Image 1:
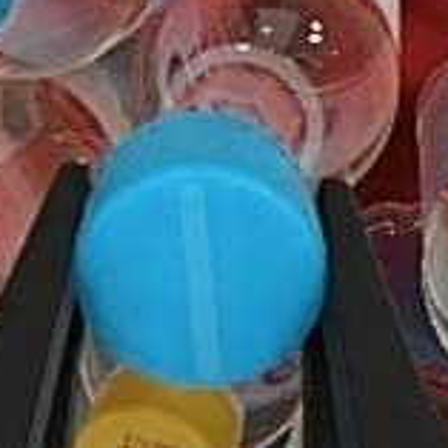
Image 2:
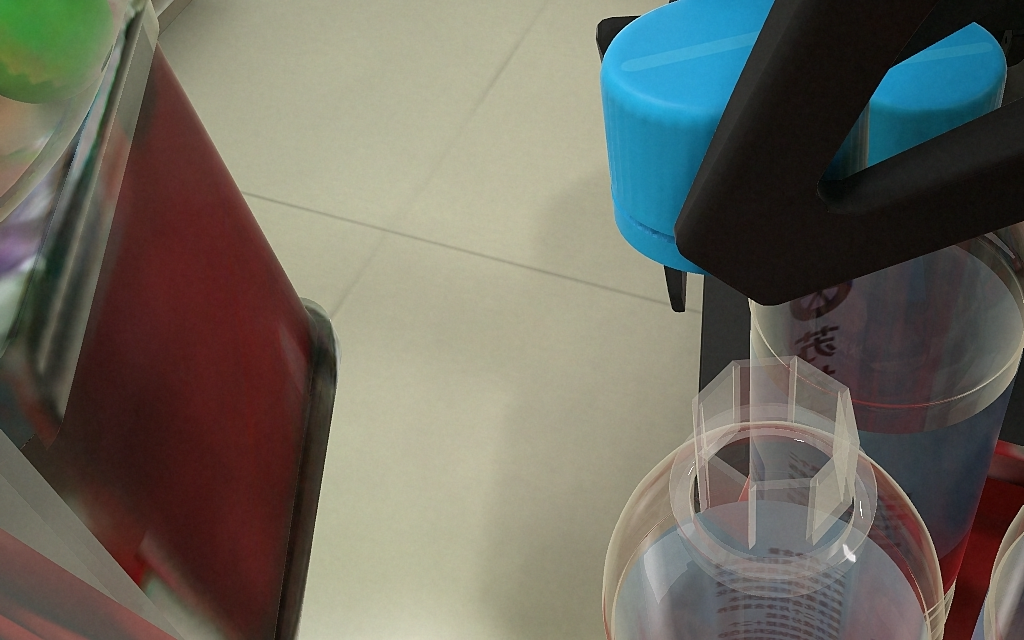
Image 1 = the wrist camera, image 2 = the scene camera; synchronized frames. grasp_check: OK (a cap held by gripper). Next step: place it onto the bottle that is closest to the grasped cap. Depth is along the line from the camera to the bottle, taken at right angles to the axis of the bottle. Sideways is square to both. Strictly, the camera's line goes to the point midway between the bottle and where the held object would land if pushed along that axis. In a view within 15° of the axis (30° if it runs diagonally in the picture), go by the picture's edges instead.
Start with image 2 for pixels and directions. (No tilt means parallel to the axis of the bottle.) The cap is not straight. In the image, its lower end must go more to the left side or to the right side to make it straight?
left

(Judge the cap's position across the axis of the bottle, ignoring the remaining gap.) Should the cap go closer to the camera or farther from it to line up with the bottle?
Closer

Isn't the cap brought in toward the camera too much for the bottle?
No

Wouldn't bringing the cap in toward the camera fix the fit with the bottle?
Yes

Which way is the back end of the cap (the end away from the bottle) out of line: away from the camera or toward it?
Away from the camera

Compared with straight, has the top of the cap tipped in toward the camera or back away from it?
It has tipped 11 degrees back away from the camera.

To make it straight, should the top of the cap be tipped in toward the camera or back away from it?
It should be tipped 11 degrees in toward the camera.

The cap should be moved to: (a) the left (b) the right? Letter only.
b

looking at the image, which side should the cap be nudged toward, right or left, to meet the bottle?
right
